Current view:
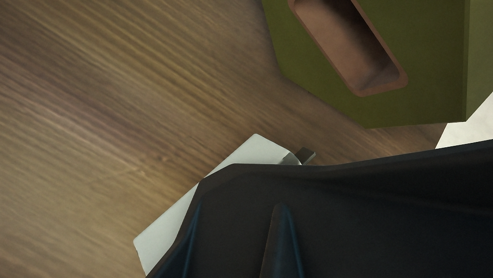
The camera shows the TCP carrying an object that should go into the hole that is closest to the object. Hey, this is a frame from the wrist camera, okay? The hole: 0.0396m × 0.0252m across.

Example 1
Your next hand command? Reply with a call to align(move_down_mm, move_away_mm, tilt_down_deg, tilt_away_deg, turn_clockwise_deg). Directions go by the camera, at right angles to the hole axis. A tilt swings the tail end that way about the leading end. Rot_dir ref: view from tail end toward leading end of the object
align(-24.1, -7.7, 0, -1, -22)

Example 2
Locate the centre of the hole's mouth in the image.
x=342, y=38

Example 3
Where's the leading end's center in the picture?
x=317, y=164

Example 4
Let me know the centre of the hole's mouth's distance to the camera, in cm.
11.4 cm

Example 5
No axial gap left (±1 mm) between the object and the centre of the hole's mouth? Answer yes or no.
No

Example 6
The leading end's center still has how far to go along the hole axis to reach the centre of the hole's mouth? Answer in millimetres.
33 mm

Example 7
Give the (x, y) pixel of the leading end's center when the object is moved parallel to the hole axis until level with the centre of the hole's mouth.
x=383, y=99
